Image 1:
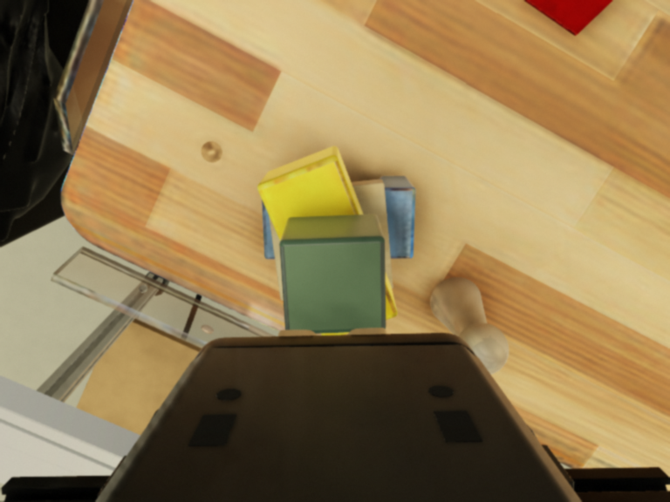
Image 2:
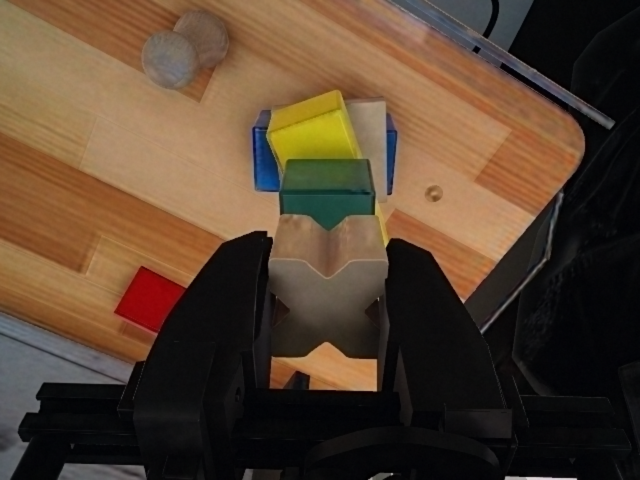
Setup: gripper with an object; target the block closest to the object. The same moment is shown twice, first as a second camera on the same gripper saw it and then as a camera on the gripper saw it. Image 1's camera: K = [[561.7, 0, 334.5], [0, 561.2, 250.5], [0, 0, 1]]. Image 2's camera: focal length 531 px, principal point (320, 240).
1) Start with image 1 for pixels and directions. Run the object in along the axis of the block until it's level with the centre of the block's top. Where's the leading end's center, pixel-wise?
(333, 319)
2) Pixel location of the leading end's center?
(333, 374)
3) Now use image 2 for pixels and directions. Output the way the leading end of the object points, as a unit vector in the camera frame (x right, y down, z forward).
[0.02, -0.41, 0.91]
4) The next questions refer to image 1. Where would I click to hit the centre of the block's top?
(333, 288)
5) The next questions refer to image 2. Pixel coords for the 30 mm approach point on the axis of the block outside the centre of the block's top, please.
(326, 287)
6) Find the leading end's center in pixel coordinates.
(328, 259)
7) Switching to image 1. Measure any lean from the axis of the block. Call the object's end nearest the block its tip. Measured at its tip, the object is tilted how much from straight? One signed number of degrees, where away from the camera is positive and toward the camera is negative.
-4°
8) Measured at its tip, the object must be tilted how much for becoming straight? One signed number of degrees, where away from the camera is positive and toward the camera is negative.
+4°
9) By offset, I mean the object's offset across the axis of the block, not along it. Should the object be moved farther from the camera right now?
No
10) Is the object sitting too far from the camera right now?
Yes
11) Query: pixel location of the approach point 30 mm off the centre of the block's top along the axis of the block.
(333, 333)
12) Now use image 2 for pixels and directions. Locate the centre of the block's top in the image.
(327, 234)
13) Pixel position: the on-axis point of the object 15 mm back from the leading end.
(327, 288)
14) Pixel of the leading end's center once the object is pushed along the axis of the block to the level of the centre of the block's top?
(328, 206)
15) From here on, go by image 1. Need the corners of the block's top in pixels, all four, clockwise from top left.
(278, 241), (385, 237), (386, 332), (285, 336)
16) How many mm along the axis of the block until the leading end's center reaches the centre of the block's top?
31.8 mm
